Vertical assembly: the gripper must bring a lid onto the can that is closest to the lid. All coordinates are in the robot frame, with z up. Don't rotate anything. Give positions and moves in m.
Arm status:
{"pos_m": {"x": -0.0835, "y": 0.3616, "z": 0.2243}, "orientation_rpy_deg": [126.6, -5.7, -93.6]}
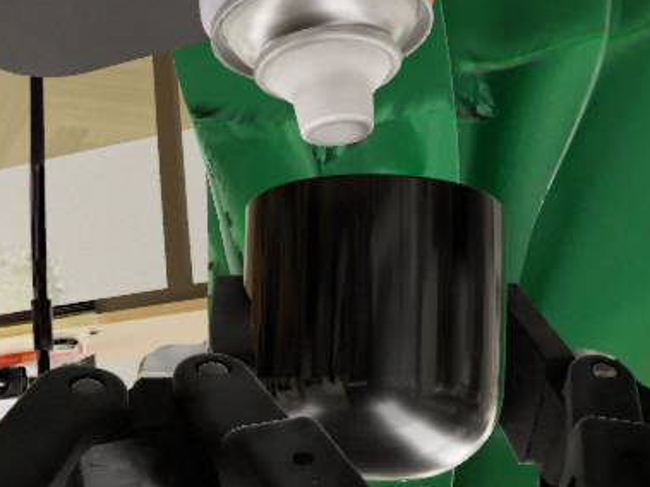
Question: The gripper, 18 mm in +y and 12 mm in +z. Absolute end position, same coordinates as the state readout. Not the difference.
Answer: {"x": -0.0835, "y": 0.3796, "z": 0.2363}
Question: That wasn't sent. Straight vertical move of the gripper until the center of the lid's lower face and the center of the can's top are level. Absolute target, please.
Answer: {"x": -0.0835, "y": 0.3616, "z": 0.2061}
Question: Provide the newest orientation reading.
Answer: [126.6, -5.7, -93.6]
